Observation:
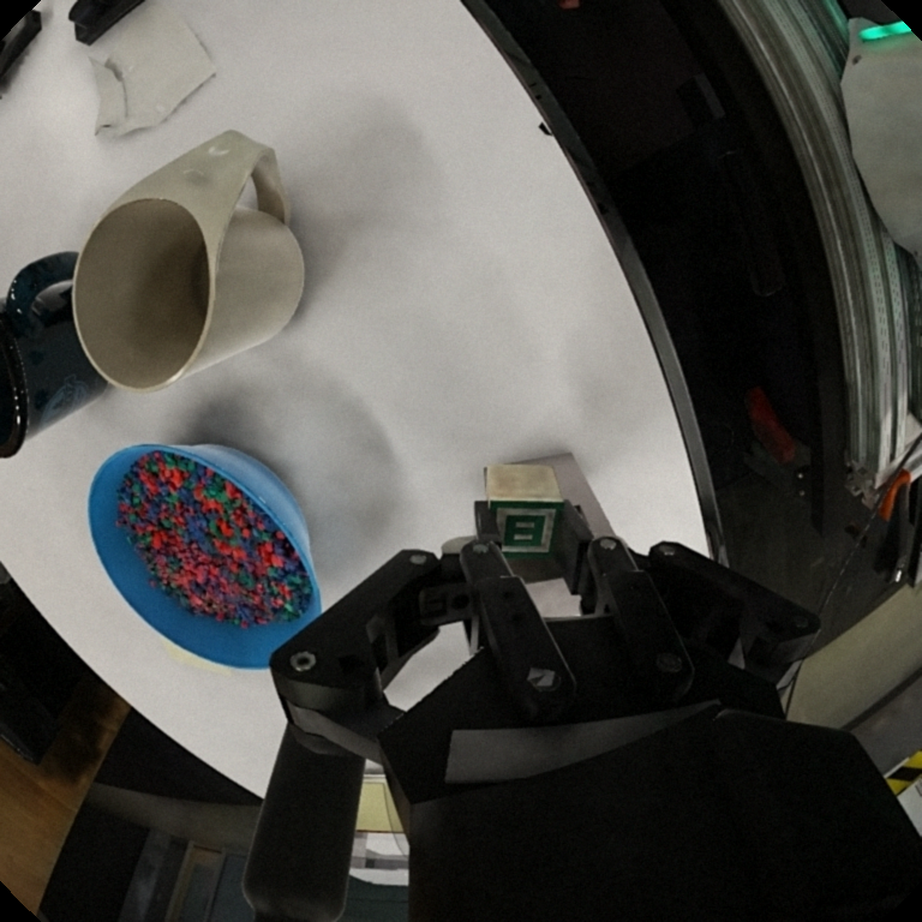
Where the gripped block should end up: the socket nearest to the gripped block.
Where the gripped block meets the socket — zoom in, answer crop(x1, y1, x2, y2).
crop(350, 420, 630, 700)
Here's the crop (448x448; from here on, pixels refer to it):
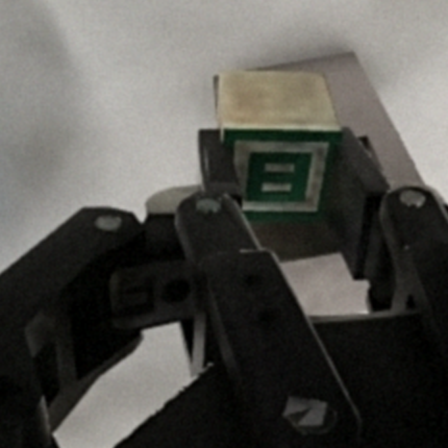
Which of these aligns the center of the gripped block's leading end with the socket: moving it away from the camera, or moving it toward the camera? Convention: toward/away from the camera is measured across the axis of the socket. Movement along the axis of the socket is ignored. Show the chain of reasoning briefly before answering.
Leading end at (267,186), socket at (329,170)
Gap along the axis ≈ 6.2 mm
Pushed straight in, it lands at (270,204)
Its miss has a component of 26.5 px toward the camera
Scale that way ≈ 2.09 px/mm
Offset = 26.5 / 2.09 = 12.7 mm
Answer: away
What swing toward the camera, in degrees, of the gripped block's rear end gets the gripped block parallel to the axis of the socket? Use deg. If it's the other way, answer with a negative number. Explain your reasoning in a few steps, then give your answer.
If it were straight, the gripped block would be seen about 54° from end-on
It's seen about 51° from end-on
Its rear end leans 54 - 51 = 3° toward the camera, so its leading end points away from the camera
Answer: -3
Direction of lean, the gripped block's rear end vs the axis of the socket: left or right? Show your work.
Leading end at (267,186)
20 mm back along its center line: (275,125)
If it were straight, that would be at (257,123)
The difference has a component of 17.1 px right
At about 3.95 px/mm, that's 17.1 / 3.95 = 4.3 mm
Its rear end leans asin(4.3 / 20) = 12° that way, so its leading end points left
Answer: right
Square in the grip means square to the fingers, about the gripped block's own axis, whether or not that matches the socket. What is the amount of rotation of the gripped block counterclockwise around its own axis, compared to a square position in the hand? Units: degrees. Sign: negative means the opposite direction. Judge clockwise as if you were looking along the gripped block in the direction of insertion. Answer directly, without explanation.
-3
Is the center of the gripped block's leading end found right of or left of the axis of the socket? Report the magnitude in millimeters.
17.6 mm left
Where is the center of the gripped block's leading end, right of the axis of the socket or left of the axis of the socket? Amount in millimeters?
17.6 mm left
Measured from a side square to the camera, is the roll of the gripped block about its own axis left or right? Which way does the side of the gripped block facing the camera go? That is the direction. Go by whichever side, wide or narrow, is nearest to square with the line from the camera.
right
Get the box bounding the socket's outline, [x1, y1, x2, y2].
[273, 135, 392, 209]
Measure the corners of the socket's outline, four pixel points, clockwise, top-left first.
(273,152), (367,135), (392,190), (285,209)
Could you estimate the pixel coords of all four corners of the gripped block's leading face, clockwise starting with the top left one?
(214,154), (312,156), (326,222), (217,221)
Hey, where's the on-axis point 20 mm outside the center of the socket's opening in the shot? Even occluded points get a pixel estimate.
(323,110)
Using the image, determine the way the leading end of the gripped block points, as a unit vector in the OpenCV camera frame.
[-0.02, 0.87, 0.50]
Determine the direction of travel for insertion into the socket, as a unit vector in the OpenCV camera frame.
[0.19, 0.89, 0.41]
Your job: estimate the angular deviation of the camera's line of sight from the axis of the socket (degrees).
55
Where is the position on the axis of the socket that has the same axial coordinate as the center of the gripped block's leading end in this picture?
(328,152)
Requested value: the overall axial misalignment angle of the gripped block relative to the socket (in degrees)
13
